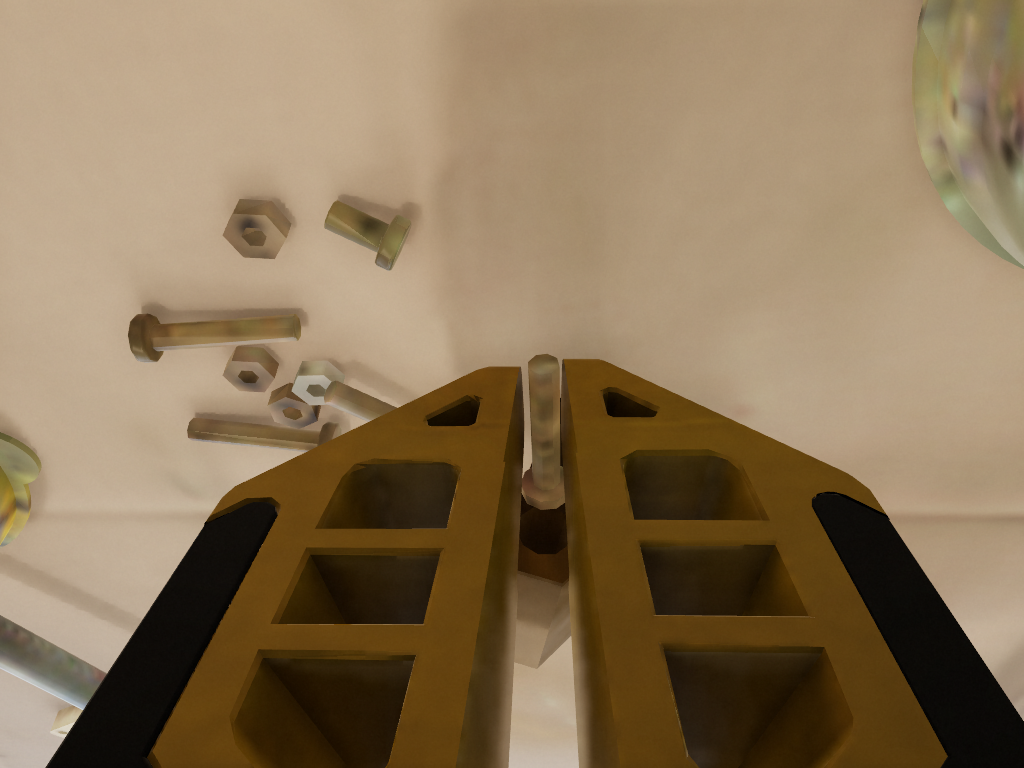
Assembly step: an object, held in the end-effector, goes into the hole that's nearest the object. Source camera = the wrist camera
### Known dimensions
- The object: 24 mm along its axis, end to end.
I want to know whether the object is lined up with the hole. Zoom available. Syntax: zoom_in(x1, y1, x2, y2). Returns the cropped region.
zoom_in(430, 350, 700, 620)
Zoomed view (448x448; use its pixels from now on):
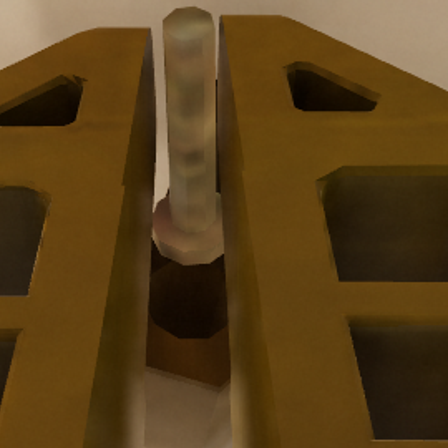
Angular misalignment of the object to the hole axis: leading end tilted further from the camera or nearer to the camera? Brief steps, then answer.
Leading end at (193, 234)
20 mm back along its center line: (190, 54)
If it were straight, that would be at (229, 77)
The difference has a component of 15.6 px further from the camera
At about 10.41 px/mm, that's 15.6 / 10.41 = 1.5 mm
Its tail end leans asin(1.5 / 20) = 4° that way, so its leading end points nearer to the camera
=> Nearer
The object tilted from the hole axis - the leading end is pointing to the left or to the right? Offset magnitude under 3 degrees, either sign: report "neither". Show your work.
Leading end at (193, 234)
20 mm back along its center line: (190, 54)
If it were straight, that would be at (229, 77)
The difference has a component of 44.0 px to the left
At about 13.98 px/mm, that's 44.0 / 13.98 = 3.1 mm
Its tail end leans asin(3.1 / 20) = 9° that way, so its leading end points to the right
=> Right
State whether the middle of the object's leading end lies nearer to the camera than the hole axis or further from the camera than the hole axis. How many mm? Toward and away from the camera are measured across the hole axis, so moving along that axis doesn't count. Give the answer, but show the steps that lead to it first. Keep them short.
Leading end at (193, 234), hole at (190, 298)
Gap along the axis ≈ 2.8 mm
Pushed straight in, it lands at (189, 252)
Its miss has a component of 44.3 px further from the camera
Scale that way ≈ 10.25 px/mm
Offset = 44.3 / 10.25 = 4.3 mm
=> Further, 4.3 mm
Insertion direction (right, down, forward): [-0.10, 0.66, 0.75]
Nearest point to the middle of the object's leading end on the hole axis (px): (194, 280)
